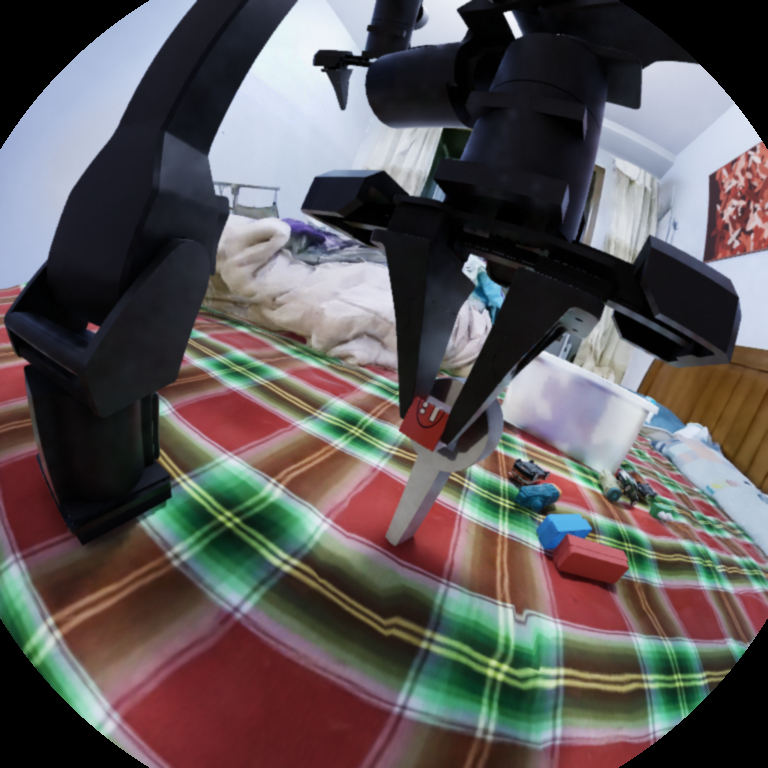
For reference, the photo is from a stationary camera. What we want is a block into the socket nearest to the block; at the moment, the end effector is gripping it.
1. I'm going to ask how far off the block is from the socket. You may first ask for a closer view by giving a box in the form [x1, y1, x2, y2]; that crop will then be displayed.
[370, 340, 490, 460]
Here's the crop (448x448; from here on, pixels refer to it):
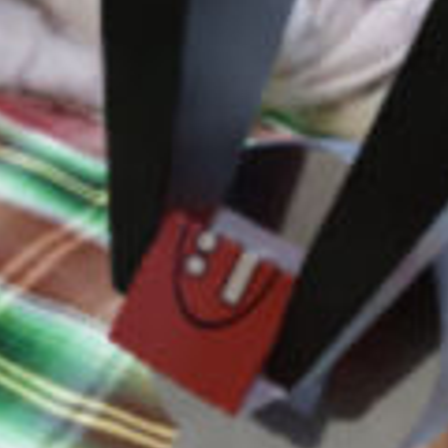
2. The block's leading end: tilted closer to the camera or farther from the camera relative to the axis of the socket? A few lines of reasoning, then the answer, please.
If it were straight, the block would be seen about 33° from end-on
It's seen about 20° from end-on
Its tail end leans 33 - 20 = 13° closer to the camera, so its leading end points farther from the camera
=> Farther
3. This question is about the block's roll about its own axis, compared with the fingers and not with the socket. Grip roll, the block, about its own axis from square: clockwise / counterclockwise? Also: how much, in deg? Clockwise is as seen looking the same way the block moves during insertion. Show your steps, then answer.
Across its leading end, its midline runs from [224, 361] to [285, 240]
Square in the fingers, that would run from [225, 362] to [284, 239]
So it's rolled about 1° clockwise
=> Clockwise, 1 deg
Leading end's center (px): [254, 301]
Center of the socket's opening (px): [278, 320]
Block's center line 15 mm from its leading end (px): [208, 311]
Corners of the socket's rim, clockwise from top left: [248, 224], [365, 294], [308, 418], [199, 344]
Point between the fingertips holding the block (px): [197, 332]
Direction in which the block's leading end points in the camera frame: [0.50, 0.04, 0.87]
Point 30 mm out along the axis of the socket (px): [131, 356]
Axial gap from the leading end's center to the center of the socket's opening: 4.8 mm
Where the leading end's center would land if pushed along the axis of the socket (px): [275, 297]
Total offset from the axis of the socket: 3.0 mm
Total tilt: 12 deg
